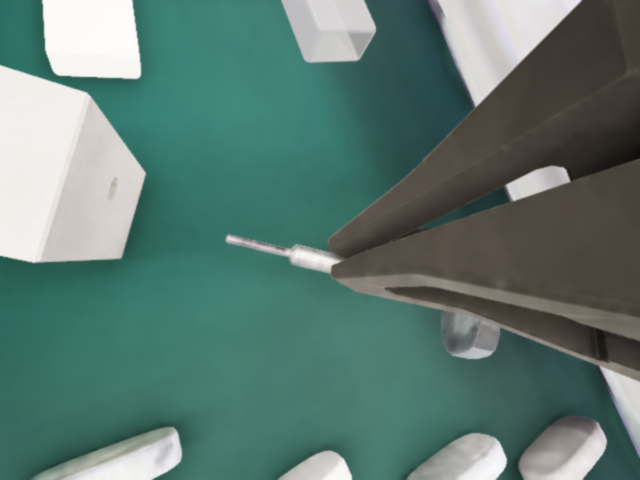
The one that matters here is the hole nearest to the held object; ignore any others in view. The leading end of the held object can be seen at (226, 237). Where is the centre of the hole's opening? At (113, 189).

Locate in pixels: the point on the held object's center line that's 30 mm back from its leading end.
(330, 263)
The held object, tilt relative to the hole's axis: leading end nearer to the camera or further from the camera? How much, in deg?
further, 1°
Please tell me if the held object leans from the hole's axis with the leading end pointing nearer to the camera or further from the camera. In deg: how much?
further, 1°
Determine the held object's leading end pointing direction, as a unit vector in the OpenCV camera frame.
[-0.94, -0.24, -0.24]
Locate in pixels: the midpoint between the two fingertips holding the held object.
(341, 265)
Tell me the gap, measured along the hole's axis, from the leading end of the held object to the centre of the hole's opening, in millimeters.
29.7 mm
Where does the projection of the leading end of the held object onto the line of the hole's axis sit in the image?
(230, 220)
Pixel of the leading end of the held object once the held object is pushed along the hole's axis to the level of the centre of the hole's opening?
(108, 208)
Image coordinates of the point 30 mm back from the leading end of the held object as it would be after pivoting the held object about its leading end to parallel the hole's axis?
(329, 263)
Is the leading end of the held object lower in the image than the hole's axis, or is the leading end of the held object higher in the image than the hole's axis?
lower
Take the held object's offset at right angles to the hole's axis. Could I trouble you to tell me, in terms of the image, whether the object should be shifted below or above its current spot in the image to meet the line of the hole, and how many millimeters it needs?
Above, 4.9 mm
